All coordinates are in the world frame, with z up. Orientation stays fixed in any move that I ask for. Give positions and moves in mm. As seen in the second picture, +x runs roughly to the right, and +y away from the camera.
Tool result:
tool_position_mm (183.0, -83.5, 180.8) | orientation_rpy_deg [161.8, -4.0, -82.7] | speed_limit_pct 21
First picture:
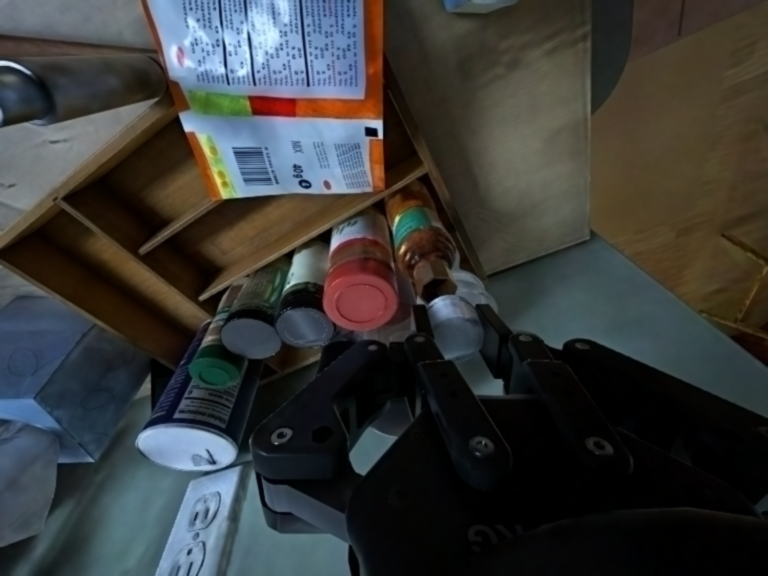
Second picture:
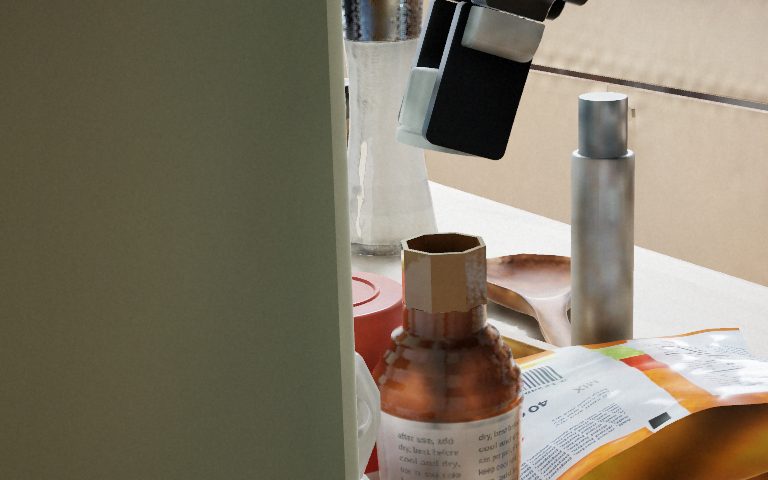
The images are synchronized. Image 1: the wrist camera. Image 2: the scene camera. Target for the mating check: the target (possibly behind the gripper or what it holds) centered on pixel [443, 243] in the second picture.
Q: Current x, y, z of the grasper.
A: (183.0, -83.5, 180.8)
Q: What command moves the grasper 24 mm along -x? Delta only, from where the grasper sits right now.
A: (-24.0, 0.0, 0.0)
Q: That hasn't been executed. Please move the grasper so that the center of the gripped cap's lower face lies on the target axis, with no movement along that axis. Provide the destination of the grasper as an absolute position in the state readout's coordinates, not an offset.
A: (180.9, -83.4, 180.8)
